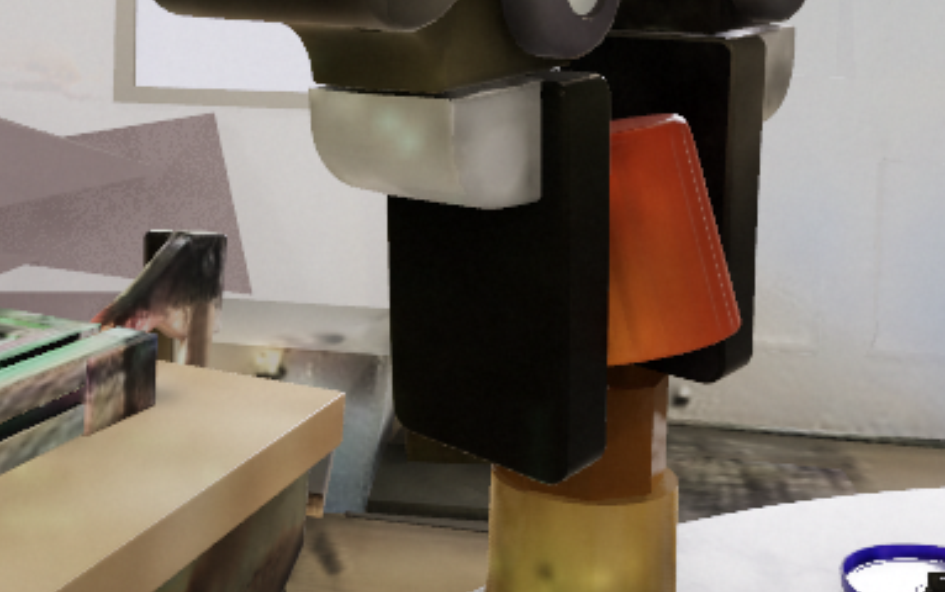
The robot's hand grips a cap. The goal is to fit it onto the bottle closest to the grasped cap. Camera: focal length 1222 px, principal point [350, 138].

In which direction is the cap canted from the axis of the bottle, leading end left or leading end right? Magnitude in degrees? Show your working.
Leading end at [621, 338]
10 mm back along its center line: [605, 240]
If it were straight, that would be at [625, 240]
The difference has a component of 20.0 px left
At about 10.21 px/mm, that's 20.0 / 10.21 = 2.0 mm
Its top leans asin(2.0 / 10) = 12° that way, so its leading end points right
So: 12° right
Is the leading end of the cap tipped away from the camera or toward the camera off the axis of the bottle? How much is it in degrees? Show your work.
If it were straight, the cap would be seen about 78° from end-on
It's seen about 78° from end-on
Its top leans 78 - 78 = 0°
So: 0°
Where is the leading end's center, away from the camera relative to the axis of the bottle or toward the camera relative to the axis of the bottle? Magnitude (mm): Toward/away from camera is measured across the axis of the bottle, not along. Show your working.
Leading end at [621, 338], bottle at [581, 369]
Gap along the axis ≈ 6.4 mm
Pushed straight on, it lands at [619, 401]
Its miss has a component of 29.3 px toward the camera
Scale that way ≈ 2.42 px/mm
Offset = 29.3 / 2.42 = 12.1 mm
So: 12.1 mm toward
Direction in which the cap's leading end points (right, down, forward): [0.17, 0.99, 0.02]
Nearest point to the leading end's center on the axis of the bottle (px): [583, 312]
